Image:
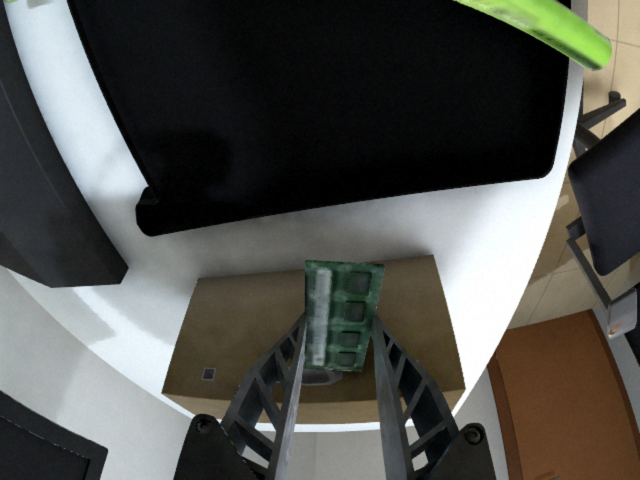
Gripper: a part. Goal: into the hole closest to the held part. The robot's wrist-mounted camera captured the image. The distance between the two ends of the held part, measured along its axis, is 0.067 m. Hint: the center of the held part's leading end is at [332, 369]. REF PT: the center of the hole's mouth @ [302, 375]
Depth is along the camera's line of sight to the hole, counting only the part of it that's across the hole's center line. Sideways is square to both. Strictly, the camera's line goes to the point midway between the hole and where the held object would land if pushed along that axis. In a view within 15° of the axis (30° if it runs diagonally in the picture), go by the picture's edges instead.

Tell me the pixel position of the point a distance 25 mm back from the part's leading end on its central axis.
[336, 338]
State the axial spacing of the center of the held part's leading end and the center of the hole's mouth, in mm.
5.6
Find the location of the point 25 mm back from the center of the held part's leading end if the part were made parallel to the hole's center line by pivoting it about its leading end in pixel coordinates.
[323, 347]
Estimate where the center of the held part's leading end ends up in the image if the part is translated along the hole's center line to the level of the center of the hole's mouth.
[334, 374]
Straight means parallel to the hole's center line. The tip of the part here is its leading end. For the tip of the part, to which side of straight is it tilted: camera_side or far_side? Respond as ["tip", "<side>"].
["tip", "camera_side"]
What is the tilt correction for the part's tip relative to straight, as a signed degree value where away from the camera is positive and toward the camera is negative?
+4°
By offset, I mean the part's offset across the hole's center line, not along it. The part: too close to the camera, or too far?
Too close
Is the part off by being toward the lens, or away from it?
Toward the lens, 7.3 mm.
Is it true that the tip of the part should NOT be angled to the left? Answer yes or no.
yes
